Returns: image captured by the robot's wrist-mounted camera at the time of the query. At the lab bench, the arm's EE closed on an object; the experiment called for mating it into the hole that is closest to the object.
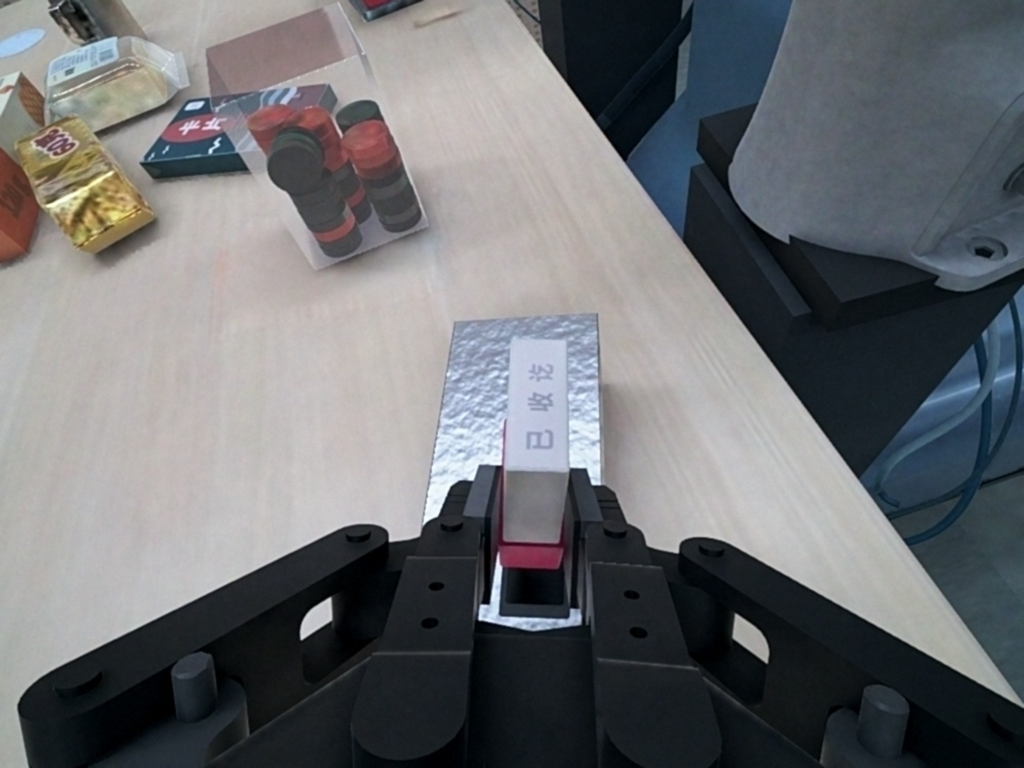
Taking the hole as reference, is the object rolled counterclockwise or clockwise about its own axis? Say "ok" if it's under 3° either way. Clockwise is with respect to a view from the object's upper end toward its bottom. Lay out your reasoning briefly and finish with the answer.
Across its bottom, its midline runs from [502, 504] to [558, 506]
Matched to the hole, that would run from [502, 503] to [558, 507]
So it's rolled about 2° counterclockwise
=> ok

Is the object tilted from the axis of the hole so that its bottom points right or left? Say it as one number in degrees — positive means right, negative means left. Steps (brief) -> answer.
Bottom at [530, 505]
50 mm back along its center line: [535, 432]
If it were straight, that would be at [501, 428]
The difference has a component of 30.8 px right
At about 4.17 px/mm, that's 30.8 / 4.17 = 7.4 mm
Its upper end leans asin(7.4 / 50) = 9° that way, so its bottom points left
=> -9

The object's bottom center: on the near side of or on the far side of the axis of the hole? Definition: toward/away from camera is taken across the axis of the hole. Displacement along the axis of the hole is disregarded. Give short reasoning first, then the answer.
Bottom at [530, 505], hole at [536, 543]
Gap along the axis ≈ 21.7 mm
Pushed straight in, it lands at [539, 528]
Its miss has a component of 12.4 px to the far side
Scale that way ≈ 2.83 px/mm
Offset = 12.4 / 2.83 = 4.4 mm
=> far side

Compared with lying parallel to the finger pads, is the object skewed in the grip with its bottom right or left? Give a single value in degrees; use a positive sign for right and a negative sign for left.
-1

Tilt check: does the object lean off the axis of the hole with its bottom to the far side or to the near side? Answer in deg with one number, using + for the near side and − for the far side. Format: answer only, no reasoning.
-5

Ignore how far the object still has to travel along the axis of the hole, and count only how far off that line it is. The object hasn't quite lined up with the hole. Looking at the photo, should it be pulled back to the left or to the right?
It should be pulled back to the left.

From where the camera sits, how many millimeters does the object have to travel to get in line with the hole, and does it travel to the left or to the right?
2.6 mm, to the left

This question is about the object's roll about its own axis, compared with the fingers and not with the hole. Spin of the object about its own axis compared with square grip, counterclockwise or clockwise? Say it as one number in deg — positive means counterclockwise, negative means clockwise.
0

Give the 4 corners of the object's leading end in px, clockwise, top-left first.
[505, 449], [558, 451], [559, 569], [499, 566]

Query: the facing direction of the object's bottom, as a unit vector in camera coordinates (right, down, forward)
[0.00, 0.54, 0.84]

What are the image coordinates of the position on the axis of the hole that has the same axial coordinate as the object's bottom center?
[527, 521]
